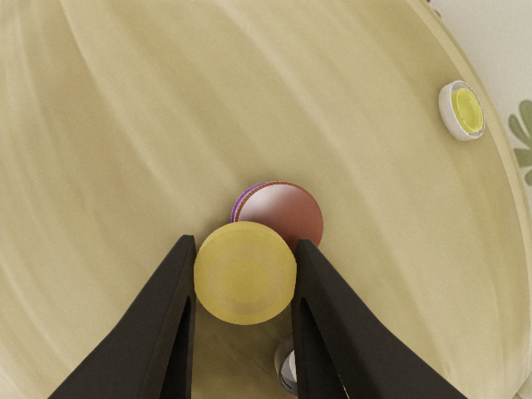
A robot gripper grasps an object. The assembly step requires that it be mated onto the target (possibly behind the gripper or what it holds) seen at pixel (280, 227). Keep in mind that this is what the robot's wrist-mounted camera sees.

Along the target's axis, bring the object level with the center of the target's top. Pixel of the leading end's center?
x=244, y=265
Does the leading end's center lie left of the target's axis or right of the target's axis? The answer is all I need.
Left
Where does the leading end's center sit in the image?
x=244, y=268
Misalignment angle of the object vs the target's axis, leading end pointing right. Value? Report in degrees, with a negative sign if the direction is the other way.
0
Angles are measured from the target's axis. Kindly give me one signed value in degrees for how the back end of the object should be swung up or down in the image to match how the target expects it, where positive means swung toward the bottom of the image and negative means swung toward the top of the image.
-6°
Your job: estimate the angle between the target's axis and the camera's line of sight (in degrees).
12
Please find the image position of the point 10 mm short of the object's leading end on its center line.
x=246, y=281
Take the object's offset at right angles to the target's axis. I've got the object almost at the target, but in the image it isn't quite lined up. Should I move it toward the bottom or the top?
top
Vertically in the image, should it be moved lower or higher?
Higher
